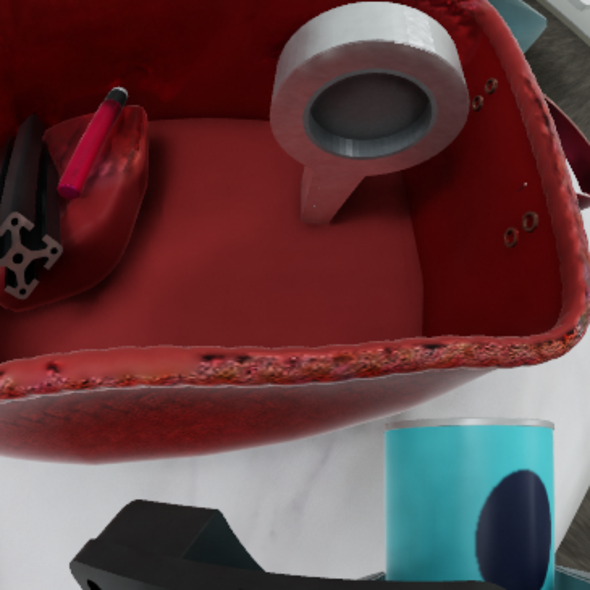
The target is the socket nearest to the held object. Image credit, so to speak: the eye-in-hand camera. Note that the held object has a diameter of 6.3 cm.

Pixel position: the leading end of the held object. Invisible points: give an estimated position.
[468, 426]
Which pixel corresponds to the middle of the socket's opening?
[370, 118]
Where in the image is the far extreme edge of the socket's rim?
[377, 155]
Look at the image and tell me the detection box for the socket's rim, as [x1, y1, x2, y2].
[308, 73, 432, 156]
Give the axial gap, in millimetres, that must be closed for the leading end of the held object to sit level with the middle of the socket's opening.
161 mm
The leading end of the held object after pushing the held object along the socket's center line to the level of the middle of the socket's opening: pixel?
[417, 100]
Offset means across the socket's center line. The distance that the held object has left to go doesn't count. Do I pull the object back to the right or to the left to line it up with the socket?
left
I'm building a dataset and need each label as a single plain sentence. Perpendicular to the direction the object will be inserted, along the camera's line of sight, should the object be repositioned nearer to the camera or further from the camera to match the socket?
It should be repositioned further from the camera.
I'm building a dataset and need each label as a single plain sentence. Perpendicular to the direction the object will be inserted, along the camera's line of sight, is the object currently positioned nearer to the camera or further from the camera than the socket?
It is positioned nearer to the camera.
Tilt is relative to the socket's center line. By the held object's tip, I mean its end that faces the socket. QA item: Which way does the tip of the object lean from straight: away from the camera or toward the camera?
The tip leans 3° away from the camera.
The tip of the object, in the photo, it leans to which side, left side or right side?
right
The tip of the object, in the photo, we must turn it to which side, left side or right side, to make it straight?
left
